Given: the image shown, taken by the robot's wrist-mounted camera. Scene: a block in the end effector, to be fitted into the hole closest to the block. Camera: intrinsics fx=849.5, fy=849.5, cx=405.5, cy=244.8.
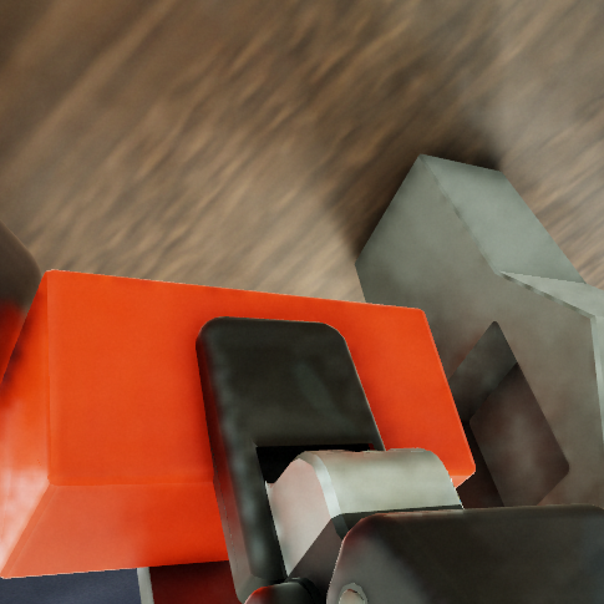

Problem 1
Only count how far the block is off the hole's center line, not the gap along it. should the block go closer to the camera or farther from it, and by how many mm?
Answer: closer to the camera, 3 mm
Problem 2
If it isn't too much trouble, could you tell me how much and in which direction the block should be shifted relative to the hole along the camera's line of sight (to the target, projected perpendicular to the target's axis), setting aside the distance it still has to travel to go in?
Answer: 3 mm toward the camera
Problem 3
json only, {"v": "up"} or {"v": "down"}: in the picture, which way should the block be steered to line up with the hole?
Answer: {"v": "down"}
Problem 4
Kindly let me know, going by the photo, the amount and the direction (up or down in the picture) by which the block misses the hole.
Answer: Up, 2 mm
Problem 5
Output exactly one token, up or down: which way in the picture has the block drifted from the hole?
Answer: up
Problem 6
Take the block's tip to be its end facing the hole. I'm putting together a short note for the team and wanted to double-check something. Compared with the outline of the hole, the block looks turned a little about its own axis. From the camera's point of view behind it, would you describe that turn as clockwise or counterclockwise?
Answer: Clockwise
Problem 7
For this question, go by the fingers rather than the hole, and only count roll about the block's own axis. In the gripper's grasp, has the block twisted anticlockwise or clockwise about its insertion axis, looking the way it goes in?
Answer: Clockwise
